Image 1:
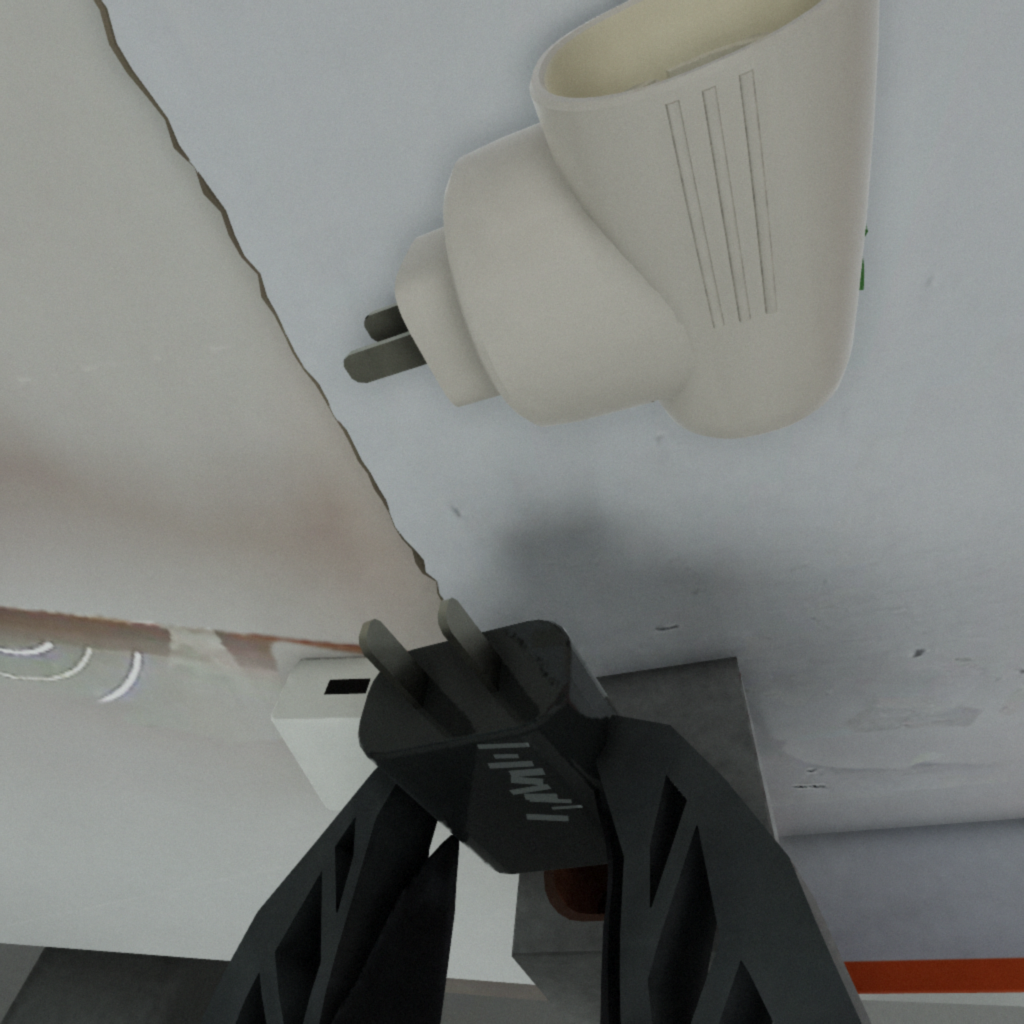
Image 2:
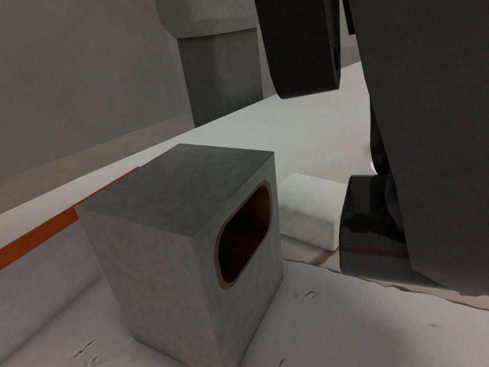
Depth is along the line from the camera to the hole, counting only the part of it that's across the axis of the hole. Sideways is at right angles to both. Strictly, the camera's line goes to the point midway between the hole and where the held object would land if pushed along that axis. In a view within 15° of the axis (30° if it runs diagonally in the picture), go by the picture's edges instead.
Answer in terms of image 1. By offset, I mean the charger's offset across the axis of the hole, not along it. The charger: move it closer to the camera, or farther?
Farther
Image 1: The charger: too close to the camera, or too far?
Too close
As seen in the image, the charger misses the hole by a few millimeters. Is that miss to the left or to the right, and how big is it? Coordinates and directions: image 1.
To the left, 8.8 mm
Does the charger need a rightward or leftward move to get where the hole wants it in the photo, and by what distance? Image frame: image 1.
Rightward, 8.8 mm
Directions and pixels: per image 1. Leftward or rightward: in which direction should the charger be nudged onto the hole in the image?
Rightward
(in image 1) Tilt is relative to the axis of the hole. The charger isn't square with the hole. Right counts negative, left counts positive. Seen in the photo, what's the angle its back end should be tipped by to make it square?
-6°
